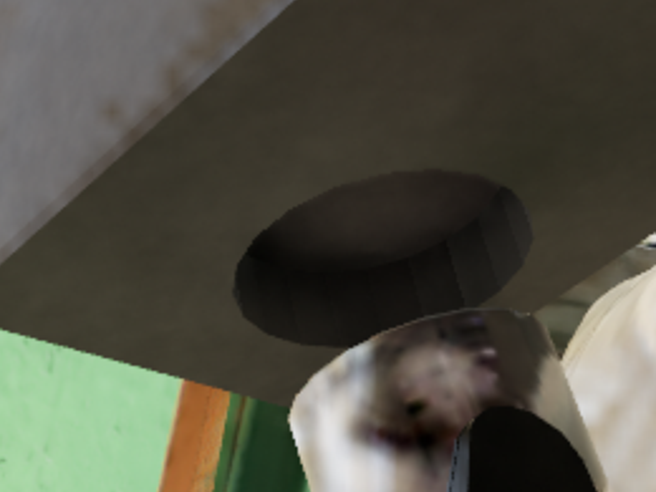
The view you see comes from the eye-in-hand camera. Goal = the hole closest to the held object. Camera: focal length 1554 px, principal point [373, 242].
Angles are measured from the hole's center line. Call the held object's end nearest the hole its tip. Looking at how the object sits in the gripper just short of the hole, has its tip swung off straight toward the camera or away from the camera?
Its tip has swung 6° toward the camera.
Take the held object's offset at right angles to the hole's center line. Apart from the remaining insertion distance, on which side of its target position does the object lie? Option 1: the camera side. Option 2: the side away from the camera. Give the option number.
1
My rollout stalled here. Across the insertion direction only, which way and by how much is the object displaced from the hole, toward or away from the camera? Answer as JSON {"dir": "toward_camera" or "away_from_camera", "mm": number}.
{"dir": "toward_camera", "mm": 6.1}
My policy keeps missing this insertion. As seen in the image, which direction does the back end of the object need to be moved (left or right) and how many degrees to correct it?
Left, 5 degrees
